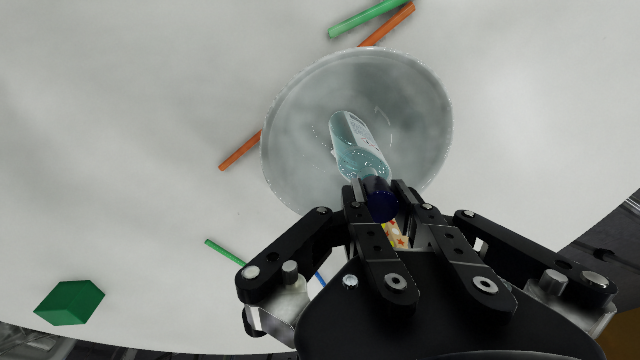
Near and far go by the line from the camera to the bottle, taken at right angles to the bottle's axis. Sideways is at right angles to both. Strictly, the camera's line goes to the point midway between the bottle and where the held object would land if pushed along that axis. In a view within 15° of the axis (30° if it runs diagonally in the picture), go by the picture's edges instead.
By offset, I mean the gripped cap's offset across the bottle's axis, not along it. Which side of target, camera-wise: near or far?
Far.
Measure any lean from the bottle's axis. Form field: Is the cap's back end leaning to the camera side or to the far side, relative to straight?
The back end leans 13° to the camera side.
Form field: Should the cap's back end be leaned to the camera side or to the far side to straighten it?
The back end should be leaned 13° to the far side.
